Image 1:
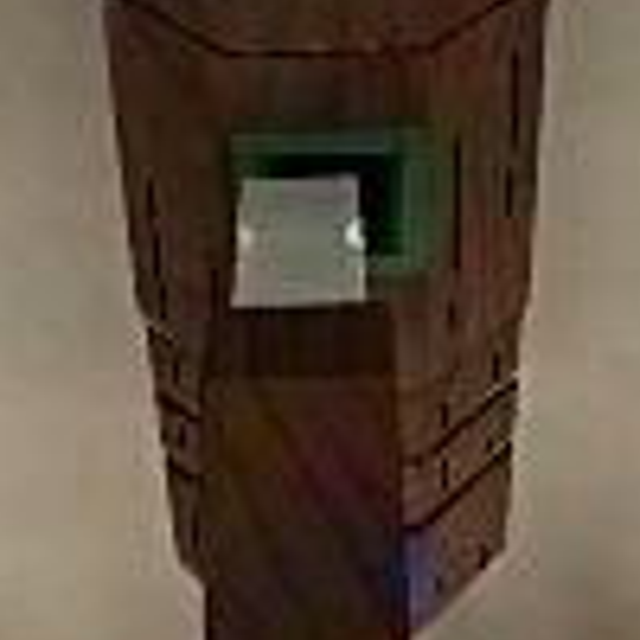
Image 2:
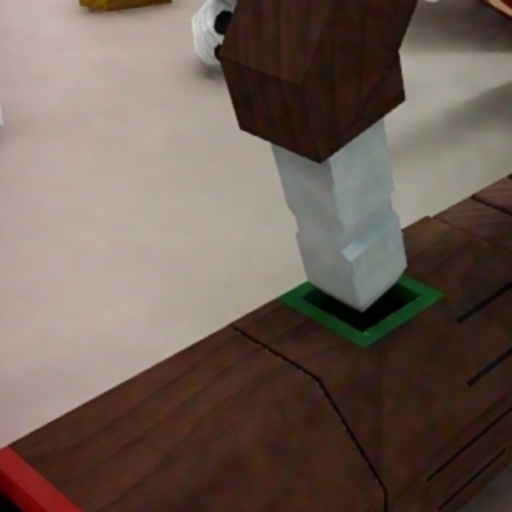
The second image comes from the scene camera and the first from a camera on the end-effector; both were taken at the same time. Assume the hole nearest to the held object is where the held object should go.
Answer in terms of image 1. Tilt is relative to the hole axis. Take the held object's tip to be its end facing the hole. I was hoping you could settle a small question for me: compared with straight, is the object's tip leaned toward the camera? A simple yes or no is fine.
No

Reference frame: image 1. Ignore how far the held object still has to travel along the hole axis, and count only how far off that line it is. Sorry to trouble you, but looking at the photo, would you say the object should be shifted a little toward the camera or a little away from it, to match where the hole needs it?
away

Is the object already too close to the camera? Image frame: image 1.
Yes

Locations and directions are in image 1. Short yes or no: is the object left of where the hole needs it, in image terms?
Yes
